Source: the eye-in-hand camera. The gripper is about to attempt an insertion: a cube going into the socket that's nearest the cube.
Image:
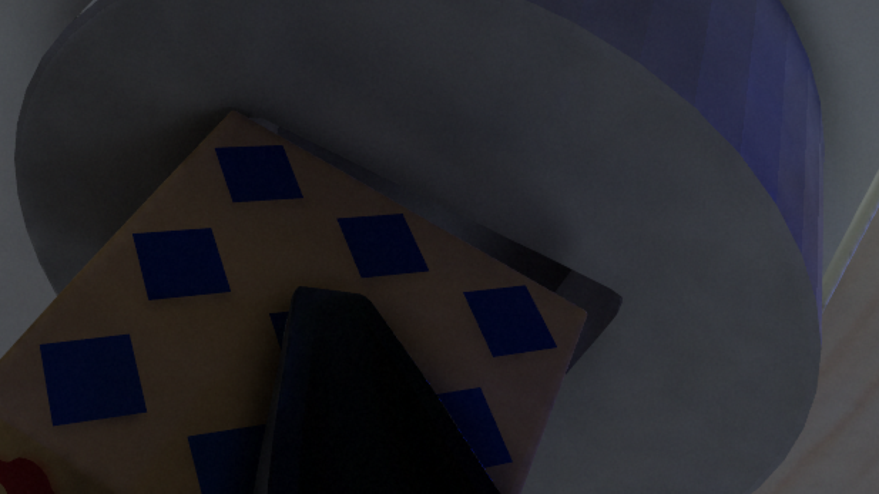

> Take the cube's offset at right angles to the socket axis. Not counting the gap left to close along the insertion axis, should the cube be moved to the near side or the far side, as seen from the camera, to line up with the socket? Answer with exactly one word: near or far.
far
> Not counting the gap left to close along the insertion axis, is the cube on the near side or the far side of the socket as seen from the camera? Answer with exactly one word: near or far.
near
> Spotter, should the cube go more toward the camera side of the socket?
No
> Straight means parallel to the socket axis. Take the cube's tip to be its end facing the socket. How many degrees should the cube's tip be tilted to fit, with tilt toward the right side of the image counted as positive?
-6°
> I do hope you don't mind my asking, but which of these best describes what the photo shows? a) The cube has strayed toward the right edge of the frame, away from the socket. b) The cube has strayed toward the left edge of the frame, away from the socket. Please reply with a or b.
b
